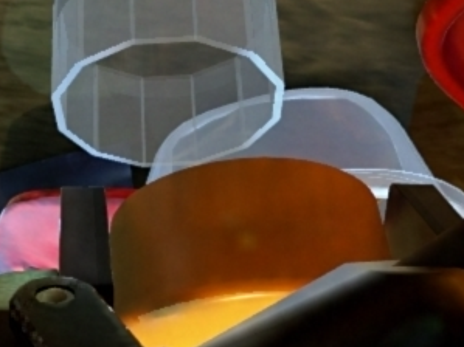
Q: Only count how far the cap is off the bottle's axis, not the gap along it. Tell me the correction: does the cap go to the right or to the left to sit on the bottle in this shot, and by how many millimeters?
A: To the left, 11 millimeters

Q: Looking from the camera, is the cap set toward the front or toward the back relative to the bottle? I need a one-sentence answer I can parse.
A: It is set toward the back.

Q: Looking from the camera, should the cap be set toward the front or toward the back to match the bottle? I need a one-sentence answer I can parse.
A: It should be set toward the front.
